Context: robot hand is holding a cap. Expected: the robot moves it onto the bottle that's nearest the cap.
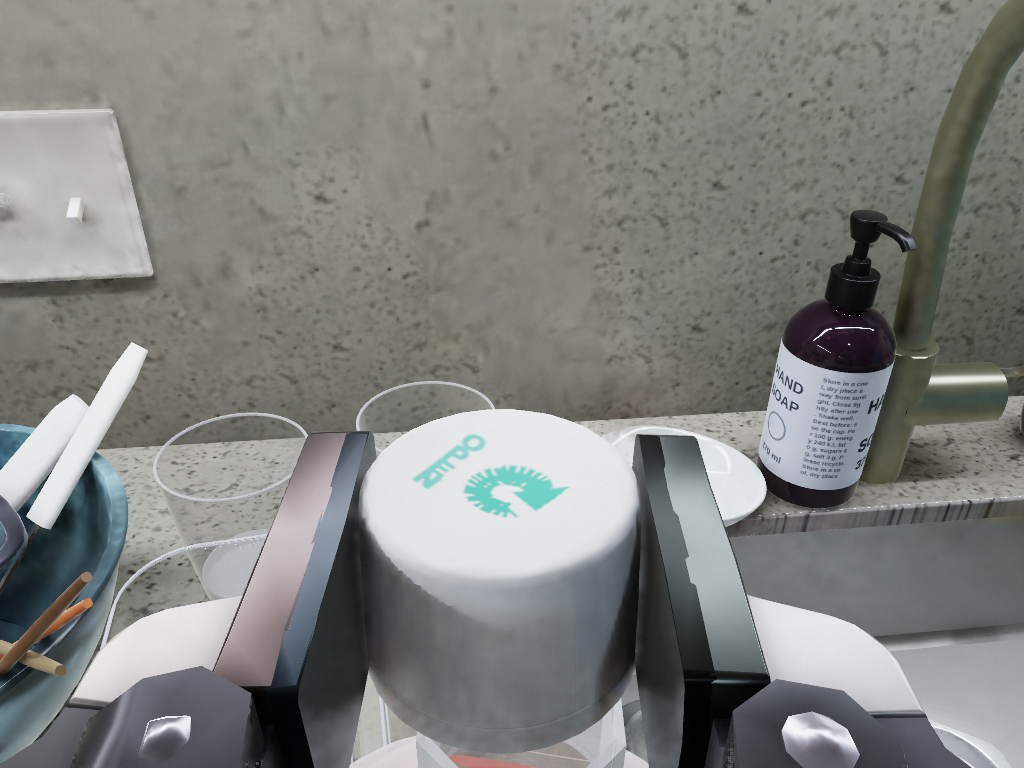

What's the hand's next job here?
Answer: Move the cap 2.5 mm right and 1.9 mm towards the camera. Then guide it straight on.

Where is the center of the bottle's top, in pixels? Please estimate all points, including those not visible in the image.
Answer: x=521, y=706

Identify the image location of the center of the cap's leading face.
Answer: x=501, y=633

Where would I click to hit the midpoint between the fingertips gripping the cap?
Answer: x=503, y=497

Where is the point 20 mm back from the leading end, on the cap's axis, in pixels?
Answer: x=499, y=504

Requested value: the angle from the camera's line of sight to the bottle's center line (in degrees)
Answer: 37°

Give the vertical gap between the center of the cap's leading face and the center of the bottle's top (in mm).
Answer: 10.9 mm

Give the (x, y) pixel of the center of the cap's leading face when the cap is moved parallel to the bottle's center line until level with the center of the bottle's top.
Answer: x=501, y=692
